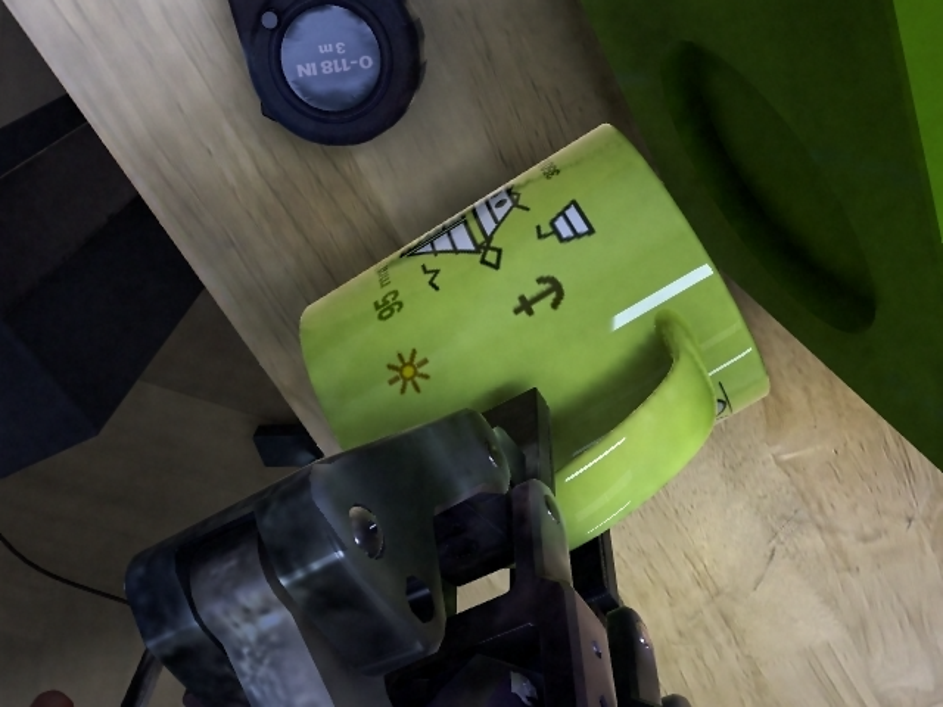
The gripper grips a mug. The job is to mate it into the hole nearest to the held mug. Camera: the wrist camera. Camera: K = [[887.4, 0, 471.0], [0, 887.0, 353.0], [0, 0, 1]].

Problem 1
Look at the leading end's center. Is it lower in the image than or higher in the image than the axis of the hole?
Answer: Lower

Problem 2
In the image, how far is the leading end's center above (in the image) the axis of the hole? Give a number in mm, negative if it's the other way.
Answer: -3.8

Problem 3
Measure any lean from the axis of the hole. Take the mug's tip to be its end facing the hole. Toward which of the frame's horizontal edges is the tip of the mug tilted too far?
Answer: Toward the bottom edge

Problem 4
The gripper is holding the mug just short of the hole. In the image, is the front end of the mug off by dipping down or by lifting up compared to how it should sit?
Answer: down

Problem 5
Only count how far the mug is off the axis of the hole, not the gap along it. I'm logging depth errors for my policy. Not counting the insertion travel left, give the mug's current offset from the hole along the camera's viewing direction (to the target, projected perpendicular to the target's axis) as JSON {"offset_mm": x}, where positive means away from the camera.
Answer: {"offset_mm": 13.3}

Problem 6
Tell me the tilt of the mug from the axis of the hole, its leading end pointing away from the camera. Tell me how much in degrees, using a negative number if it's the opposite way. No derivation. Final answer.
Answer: -4

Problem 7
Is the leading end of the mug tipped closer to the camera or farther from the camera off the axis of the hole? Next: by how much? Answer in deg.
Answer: 4 deg closer

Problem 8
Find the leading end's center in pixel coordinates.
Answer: (685, 258)

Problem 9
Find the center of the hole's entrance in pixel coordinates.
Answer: (759, 191)

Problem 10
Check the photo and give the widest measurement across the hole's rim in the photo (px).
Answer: 348

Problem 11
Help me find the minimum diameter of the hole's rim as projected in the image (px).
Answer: 105

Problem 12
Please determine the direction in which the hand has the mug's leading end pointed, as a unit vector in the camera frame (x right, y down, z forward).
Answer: [0.85, -0.51, -0.14]

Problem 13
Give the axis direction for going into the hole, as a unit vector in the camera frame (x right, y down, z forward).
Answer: [0.83, -0.56, -0.07]

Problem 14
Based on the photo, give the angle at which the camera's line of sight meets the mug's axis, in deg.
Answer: 83

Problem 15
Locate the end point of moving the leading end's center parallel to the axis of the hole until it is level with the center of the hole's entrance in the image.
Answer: (754, 211)
